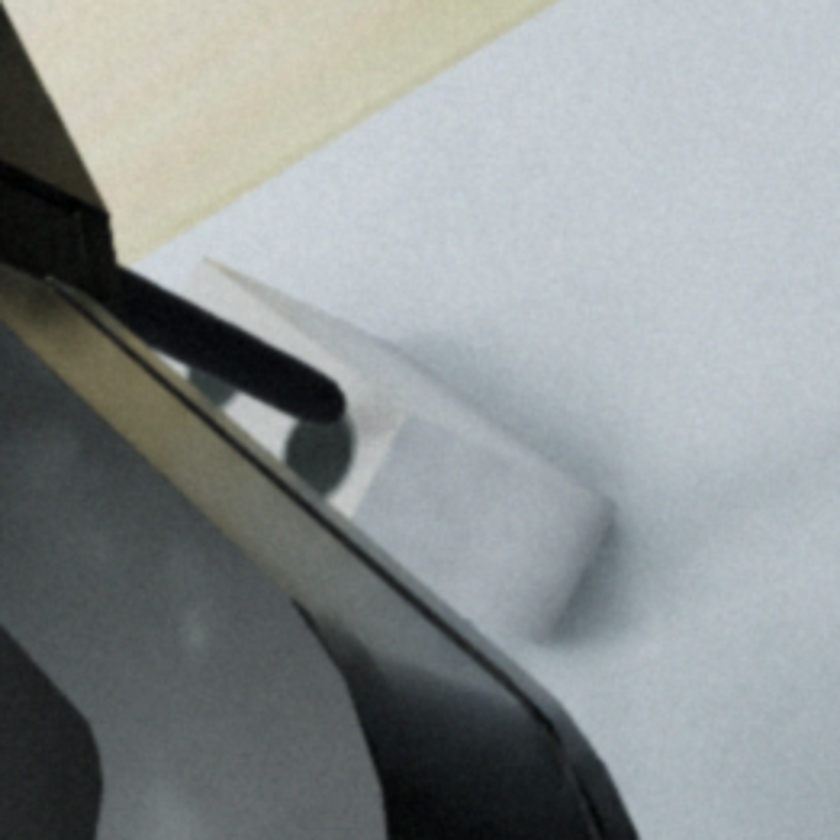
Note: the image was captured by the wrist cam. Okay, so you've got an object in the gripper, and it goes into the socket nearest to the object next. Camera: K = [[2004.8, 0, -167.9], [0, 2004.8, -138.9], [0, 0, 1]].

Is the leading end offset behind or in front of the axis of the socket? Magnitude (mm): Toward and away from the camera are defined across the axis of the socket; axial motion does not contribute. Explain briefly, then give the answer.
Leading end at (338, 410), socket at (317, 452)
Gap along the axis ≈ 2.7 mm
Pushed straight in, it lands at (354, 417)
Its miss has a component of 22.6 px toward the viewer
Scale that way ≈ 6.33 px/mm
Offset = 22.6 / 6.33 = 3.6 mm
So: in front, 3.6 mm
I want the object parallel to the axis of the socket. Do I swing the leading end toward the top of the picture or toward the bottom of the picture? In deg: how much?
up, 3°
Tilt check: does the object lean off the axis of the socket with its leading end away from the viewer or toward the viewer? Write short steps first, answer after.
Leading end at (338, 410)
30 mm back along its center line: (154, 316)
If it were straight, that would be at (144, 326)
The difference has a component of 5.3 px toward the viewer
At about 5.88 px/mm, that's 5.3 / 5.88 = 0.9 mm
Its tail end leans asin(0.9 / 30) = 2° that way, so its leading end points away from the viewer
So: away
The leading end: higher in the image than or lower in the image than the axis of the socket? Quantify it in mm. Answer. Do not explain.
higher, 5.4 mm
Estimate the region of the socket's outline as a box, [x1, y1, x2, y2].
[285, 408, 351, 497]
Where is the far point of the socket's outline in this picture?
(288, 440)
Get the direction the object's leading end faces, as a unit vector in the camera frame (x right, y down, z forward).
[0.77, 0.46, 0.44]
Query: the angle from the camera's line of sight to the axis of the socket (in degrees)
46°
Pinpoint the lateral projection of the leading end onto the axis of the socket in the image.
(301, 446)
